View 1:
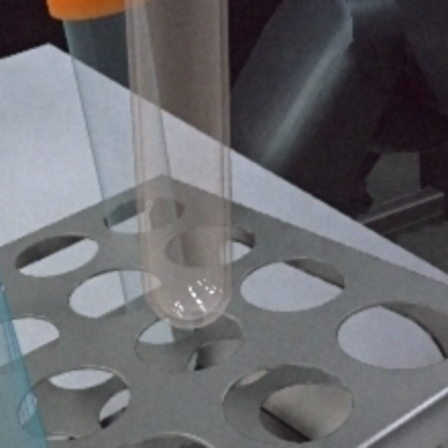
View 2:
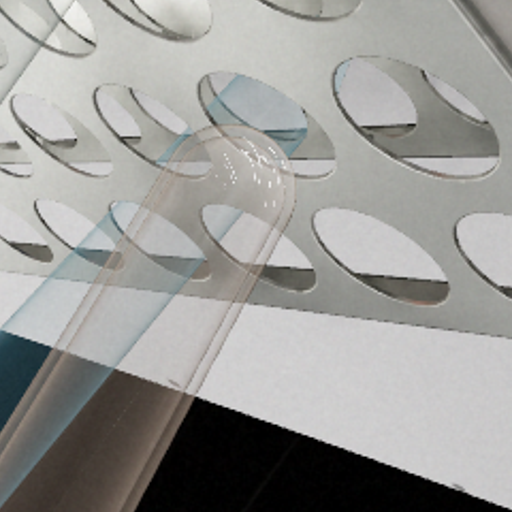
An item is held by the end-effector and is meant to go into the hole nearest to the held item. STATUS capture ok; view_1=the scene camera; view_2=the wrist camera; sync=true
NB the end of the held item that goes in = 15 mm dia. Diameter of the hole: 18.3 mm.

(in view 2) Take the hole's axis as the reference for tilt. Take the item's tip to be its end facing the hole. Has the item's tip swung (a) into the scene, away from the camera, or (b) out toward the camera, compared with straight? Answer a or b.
a
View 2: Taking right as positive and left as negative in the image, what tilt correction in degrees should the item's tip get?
3.2°
